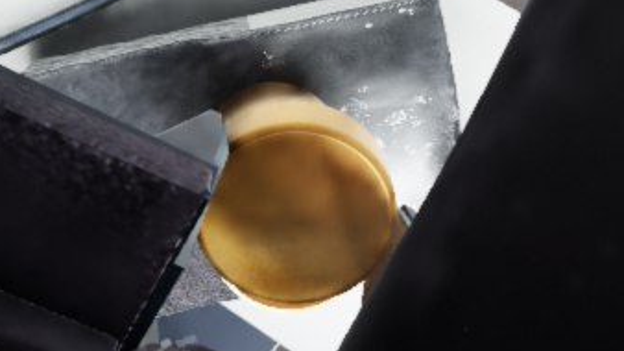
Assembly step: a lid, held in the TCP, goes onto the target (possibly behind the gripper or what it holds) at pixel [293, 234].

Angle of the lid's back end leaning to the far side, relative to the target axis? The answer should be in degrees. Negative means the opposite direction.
8.3
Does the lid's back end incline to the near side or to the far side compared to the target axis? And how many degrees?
8.3 degrees to the far side
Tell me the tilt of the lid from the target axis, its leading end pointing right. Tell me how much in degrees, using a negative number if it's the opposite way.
6.1
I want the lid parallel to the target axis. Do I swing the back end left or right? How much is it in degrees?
6.1 degrees right
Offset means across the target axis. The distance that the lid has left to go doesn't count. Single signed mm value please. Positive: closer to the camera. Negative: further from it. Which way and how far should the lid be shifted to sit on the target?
-9.8
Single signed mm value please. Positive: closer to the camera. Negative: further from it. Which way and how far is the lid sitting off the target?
9.8
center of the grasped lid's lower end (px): x=294, y=190
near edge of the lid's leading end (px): x=270, y=103
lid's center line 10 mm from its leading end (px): x=295, y=218
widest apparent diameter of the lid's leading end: 194 px
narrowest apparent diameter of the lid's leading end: 173 px
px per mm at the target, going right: 5.5
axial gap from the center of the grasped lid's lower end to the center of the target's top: 5.6 mm
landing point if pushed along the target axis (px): x=291, y=181
